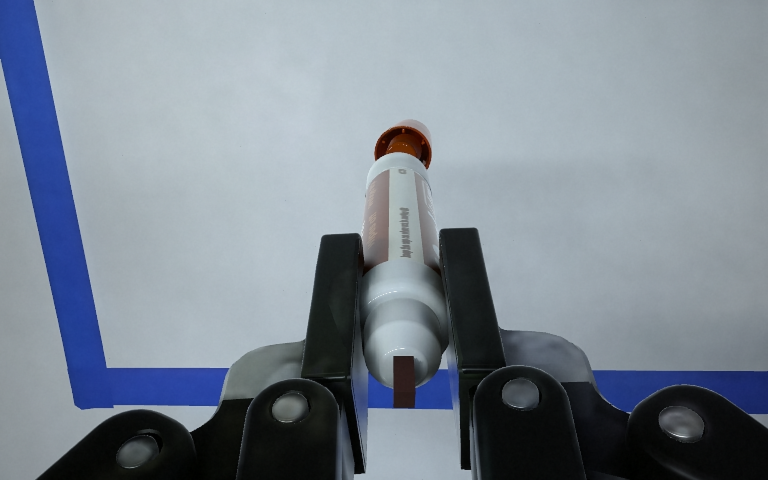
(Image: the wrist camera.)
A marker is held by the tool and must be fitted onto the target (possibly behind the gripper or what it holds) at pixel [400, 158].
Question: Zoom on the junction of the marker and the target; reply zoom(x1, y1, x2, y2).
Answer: zoom(340, 120, 450, 230)
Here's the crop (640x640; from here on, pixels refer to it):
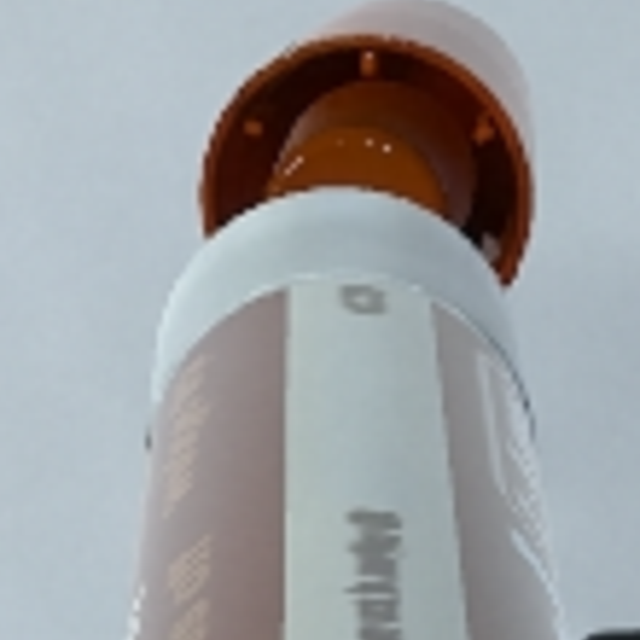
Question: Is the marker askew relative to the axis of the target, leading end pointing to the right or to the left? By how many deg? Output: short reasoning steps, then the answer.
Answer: Leading end at [337, 364]
30 mm back along its center line: [342, 555]
If it were straight, that would be at [252, 539]
The difference has a component of 89.5 px to the right
At about 23.79 px/mm, that's 89.5 / 23.79 = 3.8 mm
Its rear end leans asin(3.8 / 30) = 7° that way, so its leading end points to the left
So: Left, 7 deg
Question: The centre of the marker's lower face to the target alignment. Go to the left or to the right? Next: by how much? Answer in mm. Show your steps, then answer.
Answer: Leading end at [337, 364], target at [353, 221]
Gap along the axis ≈ 21.6 mm
Pushed straight on, it lands at [385, 264]
Its miss has a component of 32.5 px to the right
Scale that way ≈ 18.79 px/mm
Offset = 32.5 / 18.79 = 1.7 mm
So: Left, 1.7 mm
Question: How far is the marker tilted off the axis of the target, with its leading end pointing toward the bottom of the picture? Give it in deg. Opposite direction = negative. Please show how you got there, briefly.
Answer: Leading end at [337, 364]
30 mm back along its center line: [342, 555]
If it were straight, that would be at [252, 539]
The difference has a component of 14.4 px toward the bottom of the picture
At about 22.98 px/mm, that's 14.4 / 22.98 = 0.6 mm
Its rear end leans asin(0.6 / 30) = 1° that way, so its leading end points toward the top of the picture
So: -1
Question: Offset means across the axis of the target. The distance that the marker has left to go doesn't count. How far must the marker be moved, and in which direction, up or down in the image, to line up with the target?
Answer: 2.3 mm up
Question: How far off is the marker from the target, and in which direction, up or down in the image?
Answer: 2.3 mm down
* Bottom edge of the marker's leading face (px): [336, 537]
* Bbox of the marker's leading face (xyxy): [156, 185, 519, 537]
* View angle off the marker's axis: 15 deg
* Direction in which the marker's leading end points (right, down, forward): [0.01, -0.34, 0.94]
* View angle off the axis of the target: 14 deg
